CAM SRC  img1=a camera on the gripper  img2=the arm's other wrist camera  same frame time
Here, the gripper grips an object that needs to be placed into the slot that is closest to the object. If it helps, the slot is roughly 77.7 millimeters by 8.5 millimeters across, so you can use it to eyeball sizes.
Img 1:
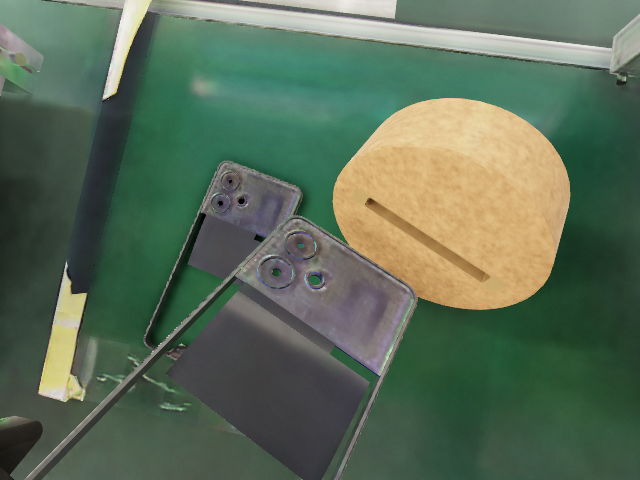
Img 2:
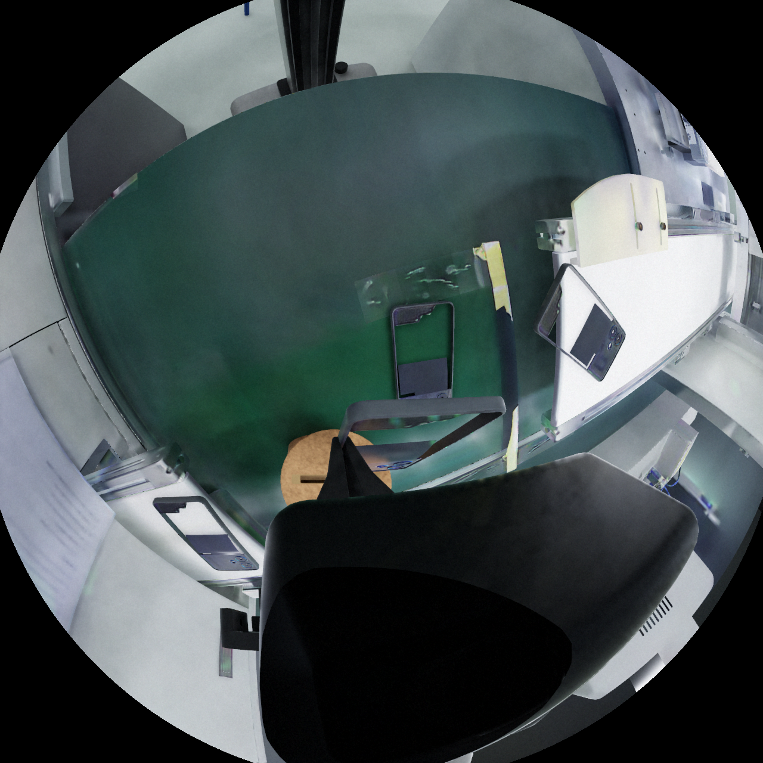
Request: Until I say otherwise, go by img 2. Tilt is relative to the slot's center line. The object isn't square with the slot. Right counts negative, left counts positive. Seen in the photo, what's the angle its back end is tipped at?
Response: -4°
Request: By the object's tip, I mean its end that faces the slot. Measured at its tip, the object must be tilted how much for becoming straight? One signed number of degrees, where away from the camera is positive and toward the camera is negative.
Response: -8°
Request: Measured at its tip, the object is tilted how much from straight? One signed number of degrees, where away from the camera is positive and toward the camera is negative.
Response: +8°
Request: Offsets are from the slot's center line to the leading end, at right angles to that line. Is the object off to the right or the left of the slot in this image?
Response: The right
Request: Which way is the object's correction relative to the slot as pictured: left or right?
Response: Left
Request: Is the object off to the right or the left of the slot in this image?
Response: The right
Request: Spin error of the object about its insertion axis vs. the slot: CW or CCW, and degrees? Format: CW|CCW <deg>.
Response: CCW 2
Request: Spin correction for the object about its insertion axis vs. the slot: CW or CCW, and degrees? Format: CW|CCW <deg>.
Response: CW 2
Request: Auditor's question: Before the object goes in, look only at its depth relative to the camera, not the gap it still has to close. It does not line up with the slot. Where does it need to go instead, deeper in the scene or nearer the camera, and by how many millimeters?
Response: Nearer the camera, 11.5 mm
